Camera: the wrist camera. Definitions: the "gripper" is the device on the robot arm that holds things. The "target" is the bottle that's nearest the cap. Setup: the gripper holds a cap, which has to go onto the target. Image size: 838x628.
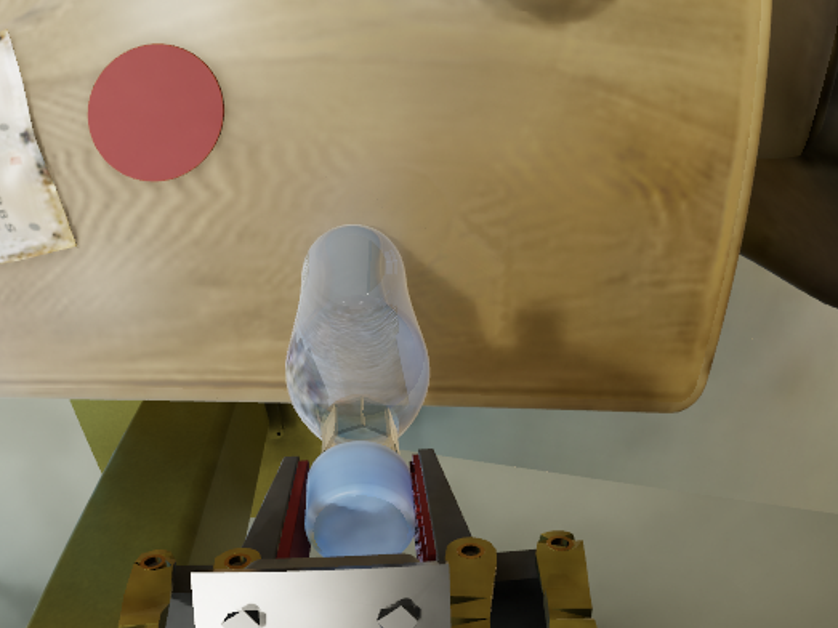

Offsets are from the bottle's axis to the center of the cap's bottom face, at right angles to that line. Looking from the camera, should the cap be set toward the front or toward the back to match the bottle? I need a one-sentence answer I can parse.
It should be set toward the back.
